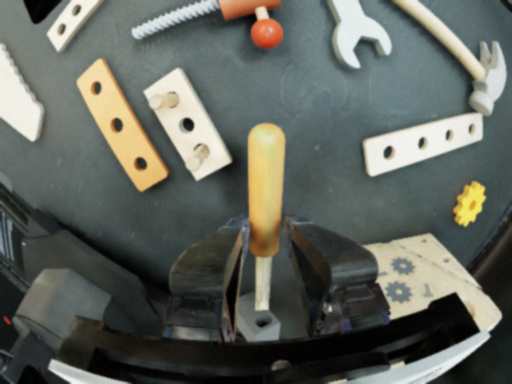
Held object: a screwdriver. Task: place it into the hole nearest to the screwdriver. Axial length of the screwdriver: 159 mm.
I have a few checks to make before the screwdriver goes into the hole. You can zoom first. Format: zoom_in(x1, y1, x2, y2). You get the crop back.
zoom_in(200, 260, 300, 360)
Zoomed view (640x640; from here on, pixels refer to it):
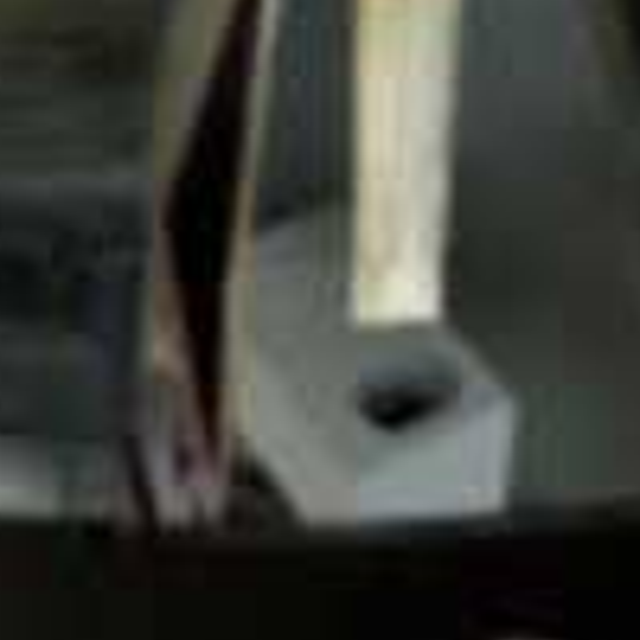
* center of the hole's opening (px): (406, 391)
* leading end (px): (396, 313)
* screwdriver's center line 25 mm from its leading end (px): (400, 211)
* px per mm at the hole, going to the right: 7.0
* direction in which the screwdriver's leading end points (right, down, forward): [0.00, 0.88, 0.48]
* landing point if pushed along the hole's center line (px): (395, 356)
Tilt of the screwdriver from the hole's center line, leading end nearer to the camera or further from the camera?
further
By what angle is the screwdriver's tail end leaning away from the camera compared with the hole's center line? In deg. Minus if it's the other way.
-5
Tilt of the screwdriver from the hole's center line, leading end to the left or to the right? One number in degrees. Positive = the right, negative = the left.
-1
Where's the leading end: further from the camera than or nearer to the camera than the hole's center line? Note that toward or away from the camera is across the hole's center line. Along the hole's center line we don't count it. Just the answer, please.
further
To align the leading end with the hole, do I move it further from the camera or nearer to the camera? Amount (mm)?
nearer, 6.3 mm
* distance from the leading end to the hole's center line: 6.5 mm
